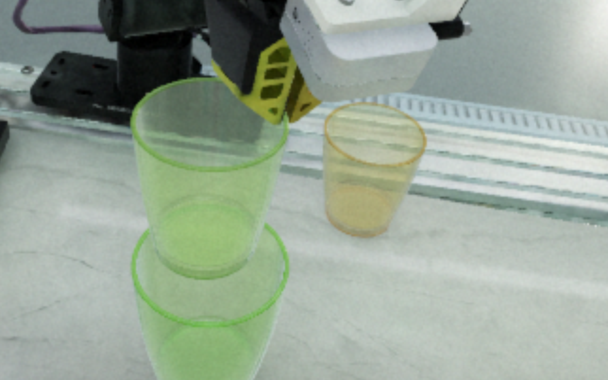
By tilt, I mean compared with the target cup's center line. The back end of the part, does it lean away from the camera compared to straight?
Yes

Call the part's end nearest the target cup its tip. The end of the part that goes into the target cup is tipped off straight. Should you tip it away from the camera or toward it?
away

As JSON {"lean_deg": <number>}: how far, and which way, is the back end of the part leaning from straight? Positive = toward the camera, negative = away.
{"lean_deg": -2}

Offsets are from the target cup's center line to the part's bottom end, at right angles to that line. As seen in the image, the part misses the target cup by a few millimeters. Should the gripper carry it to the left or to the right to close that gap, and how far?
To the right, 3.6 mm

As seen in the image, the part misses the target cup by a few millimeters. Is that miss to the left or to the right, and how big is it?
To the left, 3.6 mm

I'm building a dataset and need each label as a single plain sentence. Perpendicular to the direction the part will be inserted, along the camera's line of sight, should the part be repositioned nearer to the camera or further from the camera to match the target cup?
It should be repositioned nearer to the camera.
